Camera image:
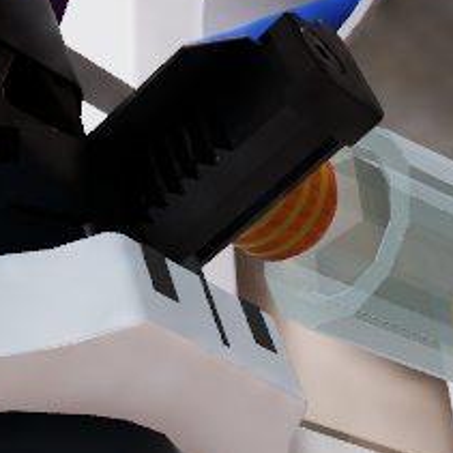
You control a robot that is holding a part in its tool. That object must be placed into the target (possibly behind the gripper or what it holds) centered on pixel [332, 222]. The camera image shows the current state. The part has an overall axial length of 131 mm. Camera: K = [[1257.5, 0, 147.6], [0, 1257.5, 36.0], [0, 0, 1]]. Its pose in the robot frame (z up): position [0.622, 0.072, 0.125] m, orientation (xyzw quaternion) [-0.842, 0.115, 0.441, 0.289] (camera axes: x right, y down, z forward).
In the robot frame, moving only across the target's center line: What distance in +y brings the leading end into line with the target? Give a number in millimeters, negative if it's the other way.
3.0

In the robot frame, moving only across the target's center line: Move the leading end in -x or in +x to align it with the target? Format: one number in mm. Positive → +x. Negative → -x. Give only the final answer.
-3.4

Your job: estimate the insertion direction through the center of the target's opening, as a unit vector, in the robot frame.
[0.00, 0.00, -1.00]

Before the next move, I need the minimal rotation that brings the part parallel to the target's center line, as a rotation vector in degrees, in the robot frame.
[-1, -12, 0]

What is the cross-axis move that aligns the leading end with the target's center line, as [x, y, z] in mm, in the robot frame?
[-3.4, 3.0, 0.0]

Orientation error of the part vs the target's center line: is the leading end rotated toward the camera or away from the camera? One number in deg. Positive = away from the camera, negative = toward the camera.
10

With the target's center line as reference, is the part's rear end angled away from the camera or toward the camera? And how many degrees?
Toward, 10°

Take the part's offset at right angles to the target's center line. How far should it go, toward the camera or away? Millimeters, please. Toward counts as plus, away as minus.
-4.6 mm

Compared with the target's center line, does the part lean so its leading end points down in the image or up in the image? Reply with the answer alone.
Down
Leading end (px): (296, 209)
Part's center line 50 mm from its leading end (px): (134, 109)
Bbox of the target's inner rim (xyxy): [281, 148, 388, 300]
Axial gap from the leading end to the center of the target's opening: 13.5 mm
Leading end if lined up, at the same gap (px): (285, 202)
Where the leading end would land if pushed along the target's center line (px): (344, 229)
